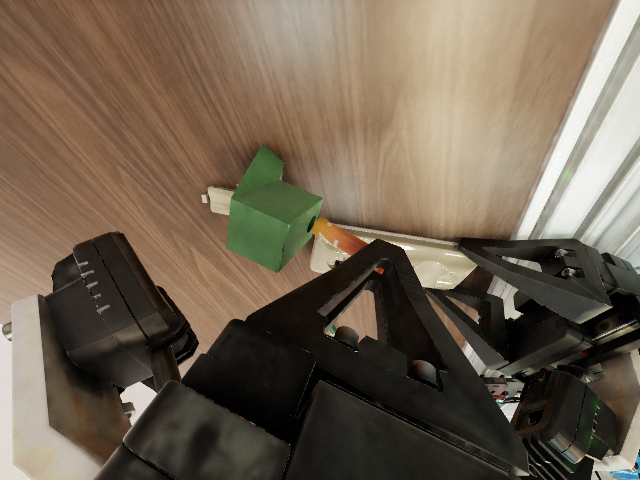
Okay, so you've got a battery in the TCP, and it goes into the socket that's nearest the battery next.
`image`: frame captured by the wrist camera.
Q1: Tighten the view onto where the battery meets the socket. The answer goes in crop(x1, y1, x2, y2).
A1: crop(280, 180, 380, 280)
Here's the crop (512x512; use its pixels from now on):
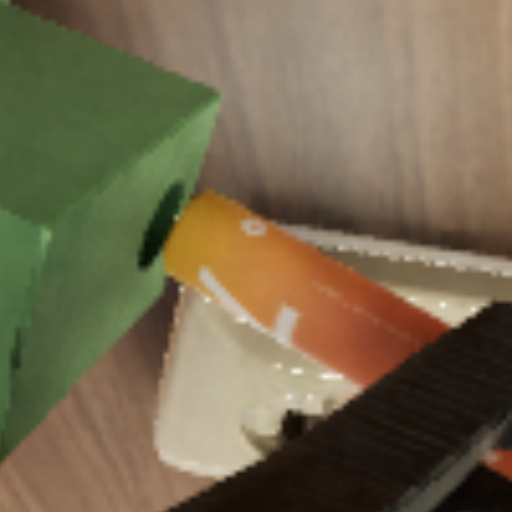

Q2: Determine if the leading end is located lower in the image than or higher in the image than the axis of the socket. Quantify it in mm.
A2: Higher, 0.7 mm

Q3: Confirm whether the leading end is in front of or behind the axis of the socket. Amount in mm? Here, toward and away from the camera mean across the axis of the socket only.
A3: Hard to tell from this view: probably between 11.0 mm in front and 0.0 mm. I'd look again from closer, or from another side.
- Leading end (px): [187, 230]
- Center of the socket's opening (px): [161, 225]
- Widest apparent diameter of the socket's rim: 99 px
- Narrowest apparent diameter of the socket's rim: 23 px
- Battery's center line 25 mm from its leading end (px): [388, 347]
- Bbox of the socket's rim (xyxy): [138, 179, 183, 270]
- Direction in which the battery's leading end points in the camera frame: [-0.82, -0.49, 0.29]
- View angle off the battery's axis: 71°
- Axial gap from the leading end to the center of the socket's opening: 3.6 mm
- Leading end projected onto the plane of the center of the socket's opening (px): [157, 217]
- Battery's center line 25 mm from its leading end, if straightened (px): [402, 325]
